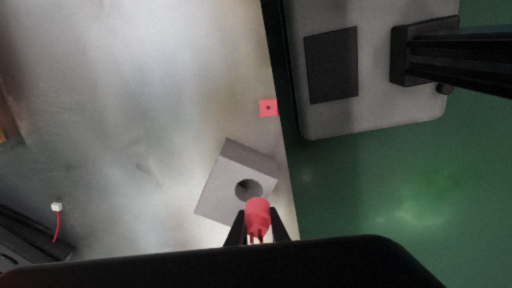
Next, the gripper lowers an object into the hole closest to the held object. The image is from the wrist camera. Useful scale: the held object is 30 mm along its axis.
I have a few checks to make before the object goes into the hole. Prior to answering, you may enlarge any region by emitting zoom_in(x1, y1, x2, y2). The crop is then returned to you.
zoom_in(210, 148, 350, 288)
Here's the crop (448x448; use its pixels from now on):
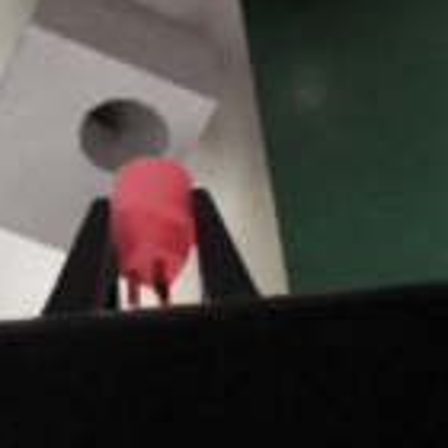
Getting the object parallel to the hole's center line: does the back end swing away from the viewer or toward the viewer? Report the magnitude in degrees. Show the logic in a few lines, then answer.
If it were straight, the object would be seen about 38° from end-on
It's seen about 42° from end-on
Its back end leans 42 - 38 = 4° away from the viewer, so its leading end points toward the viewer
So: 4° toward
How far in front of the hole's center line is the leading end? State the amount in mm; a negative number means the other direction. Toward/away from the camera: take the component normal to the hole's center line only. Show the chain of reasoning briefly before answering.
Leading end at (152, 186), hole at (123, 137)
Gap along the axis ≈ 22.1 mm
Pushed straight in, it lands at (153, 125)
Its miss has a component of 13.5 px toward the viewer
Scale that way ≈ 3.55 px/mm
Offset = 13.5 / 3.55 = 3.8 mm
So: 3.8
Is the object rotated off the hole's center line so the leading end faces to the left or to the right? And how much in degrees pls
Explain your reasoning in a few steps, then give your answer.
Leading end at (152, 186)
20 mm back along its center line: (153, 261)
If it were straight, that would be at (150, 256)
The difference has a component of 3.6 px to the right
At about 5.43 px/mm, that's 3.6 / 5.43 = 0.7 mm
Its back end leans asin(0.7 / 20) = 2° that way, so its leading end points to the left
So: 2° left
